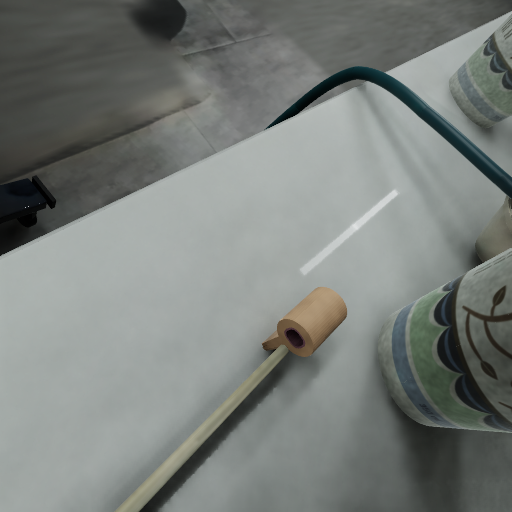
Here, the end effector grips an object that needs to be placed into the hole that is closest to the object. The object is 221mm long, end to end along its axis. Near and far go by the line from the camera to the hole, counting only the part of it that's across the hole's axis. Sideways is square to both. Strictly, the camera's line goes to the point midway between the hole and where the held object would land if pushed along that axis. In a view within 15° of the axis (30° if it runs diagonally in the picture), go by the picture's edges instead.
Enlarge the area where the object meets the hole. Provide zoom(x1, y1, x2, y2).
zoom(210, 300, 310, 400)
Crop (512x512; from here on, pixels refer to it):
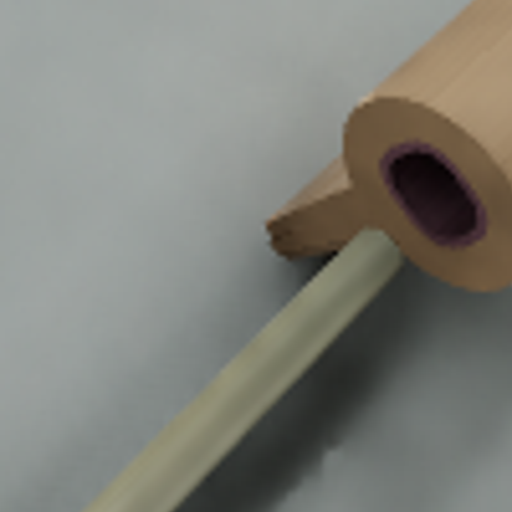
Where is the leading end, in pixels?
[386, 244]
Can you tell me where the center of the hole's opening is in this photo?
[433, 195]
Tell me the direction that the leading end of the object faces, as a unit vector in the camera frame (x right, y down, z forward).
[0.65, -0.51, 0.57]
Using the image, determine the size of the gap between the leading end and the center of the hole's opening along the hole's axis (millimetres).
1.3 mm
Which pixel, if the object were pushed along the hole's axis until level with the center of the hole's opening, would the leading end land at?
[396, 234]
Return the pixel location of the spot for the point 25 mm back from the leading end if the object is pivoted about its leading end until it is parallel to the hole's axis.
[165, 459]
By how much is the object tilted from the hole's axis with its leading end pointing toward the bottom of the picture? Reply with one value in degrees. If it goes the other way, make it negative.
-1
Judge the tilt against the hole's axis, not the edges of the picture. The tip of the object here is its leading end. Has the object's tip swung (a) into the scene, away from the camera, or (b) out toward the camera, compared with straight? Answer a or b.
b
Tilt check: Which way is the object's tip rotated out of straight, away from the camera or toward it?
The tip is rotated 4° toward the camera.
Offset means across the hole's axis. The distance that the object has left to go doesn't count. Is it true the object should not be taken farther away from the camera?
Yes
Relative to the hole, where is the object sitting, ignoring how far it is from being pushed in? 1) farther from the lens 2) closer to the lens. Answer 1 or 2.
1
